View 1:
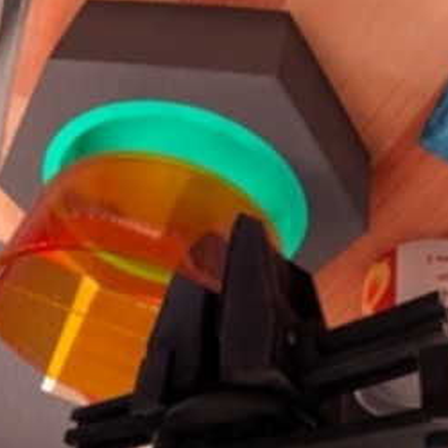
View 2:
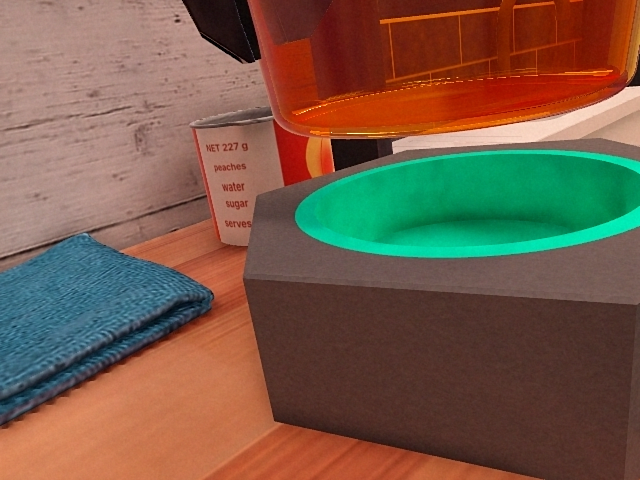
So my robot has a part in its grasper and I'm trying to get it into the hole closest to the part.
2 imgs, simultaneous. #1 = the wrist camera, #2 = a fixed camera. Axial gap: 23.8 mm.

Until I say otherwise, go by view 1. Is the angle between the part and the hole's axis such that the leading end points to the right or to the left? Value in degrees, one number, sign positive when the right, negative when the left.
1
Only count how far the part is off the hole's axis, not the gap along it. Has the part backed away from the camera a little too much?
No
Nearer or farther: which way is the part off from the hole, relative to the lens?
Nearer
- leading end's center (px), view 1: (160, 239)
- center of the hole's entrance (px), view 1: (170, 207)
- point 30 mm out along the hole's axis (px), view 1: (149, 276)
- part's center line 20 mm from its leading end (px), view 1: (143, 290)
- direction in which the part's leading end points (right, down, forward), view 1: [0.21, -0.71, 0.68]
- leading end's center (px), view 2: (439, 107)
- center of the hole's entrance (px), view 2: (466, 189)
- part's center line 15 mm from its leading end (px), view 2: (435, 40)
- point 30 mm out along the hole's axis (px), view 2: (461, 73)
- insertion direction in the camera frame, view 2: [0.15, 0.93, 0.34]
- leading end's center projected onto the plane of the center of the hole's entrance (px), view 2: (446, 202)
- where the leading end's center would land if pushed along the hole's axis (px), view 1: (177, 184)
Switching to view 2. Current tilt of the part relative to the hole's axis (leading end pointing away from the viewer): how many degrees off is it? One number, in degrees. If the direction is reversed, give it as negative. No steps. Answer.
1
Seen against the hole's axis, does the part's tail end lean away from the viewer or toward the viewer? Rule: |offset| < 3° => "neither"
neither
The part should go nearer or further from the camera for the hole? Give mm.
Further, 11 mm.
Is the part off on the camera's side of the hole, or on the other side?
the camera's side
